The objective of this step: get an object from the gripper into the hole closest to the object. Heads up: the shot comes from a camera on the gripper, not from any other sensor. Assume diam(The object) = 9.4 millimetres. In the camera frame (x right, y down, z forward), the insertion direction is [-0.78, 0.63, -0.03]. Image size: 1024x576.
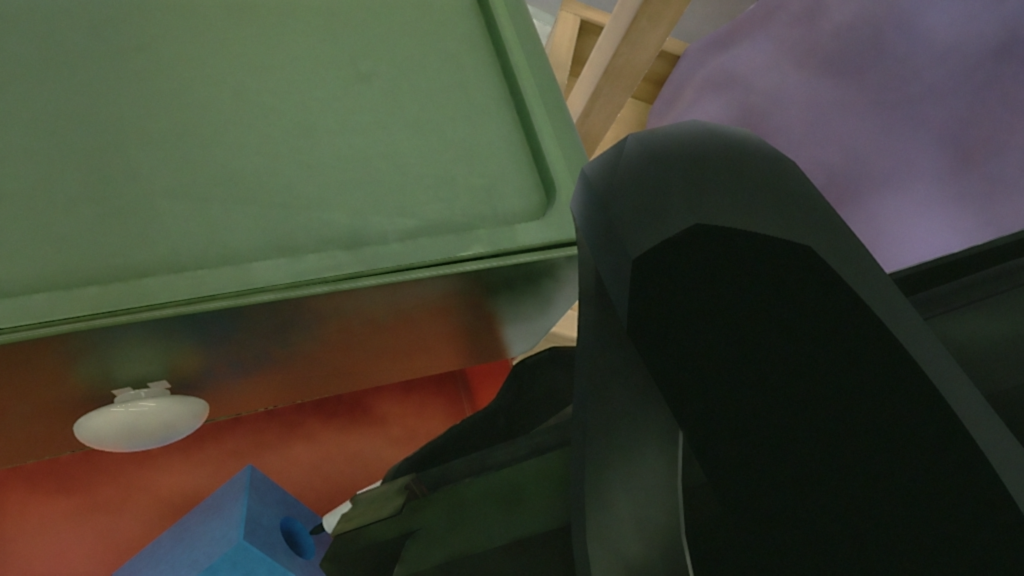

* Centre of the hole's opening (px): (297, 537)
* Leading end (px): (310, 533)
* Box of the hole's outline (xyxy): [279, 516, 315, 559]
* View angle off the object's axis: 60.7°
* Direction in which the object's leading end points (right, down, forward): [-0.88, 0.46, 0.07]
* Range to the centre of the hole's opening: 16.6 cm
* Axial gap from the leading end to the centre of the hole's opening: 2.2 mm
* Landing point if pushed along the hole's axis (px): (303, 539)

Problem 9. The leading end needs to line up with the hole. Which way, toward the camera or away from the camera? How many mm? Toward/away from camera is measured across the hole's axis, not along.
1.6 mm toward

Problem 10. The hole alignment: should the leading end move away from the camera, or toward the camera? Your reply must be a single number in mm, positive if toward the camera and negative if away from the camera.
1.6

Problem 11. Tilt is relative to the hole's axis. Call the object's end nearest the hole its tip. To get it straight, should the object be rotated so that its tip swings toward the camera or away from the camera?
Toward the camera

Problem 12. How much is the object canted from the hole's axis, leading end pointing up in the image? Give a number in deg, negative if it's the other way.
11.7

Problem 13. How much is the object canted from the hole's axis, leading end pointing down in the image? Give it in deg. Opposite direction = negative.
-11.7
